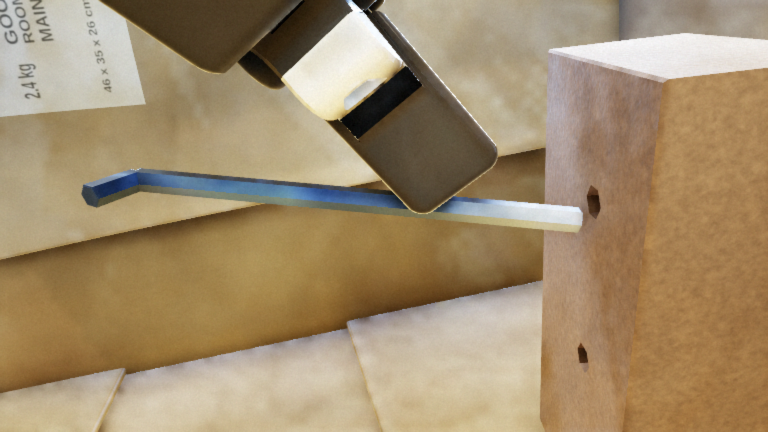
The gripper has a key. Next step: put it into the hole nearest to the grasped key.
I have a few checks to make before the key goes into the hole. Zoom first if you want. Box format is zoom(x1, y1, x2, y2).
zoom(430, 90, 660, 320)
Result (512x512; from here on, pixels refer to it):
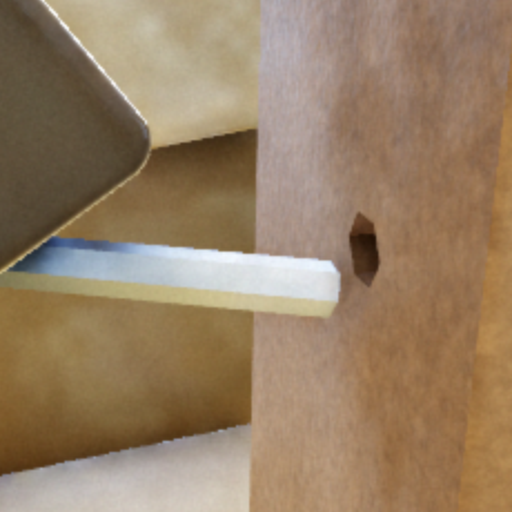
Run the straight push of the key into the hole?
Not yet. Tilt the key's tail end 11° toward the bottom of the picture and 2° nearer to the camera, pivoting on its leading end. Shift the key 3.4 mm toward the top of the picture and 2.8 mm nearer to the camera. Then guide it straight in.
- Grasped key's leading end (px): (331, 289)
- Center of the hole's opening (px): (363, 249)
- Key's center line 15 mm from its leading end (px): (171, 274)
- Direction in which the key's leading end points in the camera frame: [0.99, 0.09, -0.09]
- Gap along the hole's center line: 2.3 mm
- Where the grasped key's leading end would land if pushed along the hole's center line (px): (356, 287)
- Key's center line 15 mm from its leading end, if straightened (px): (173, 306)
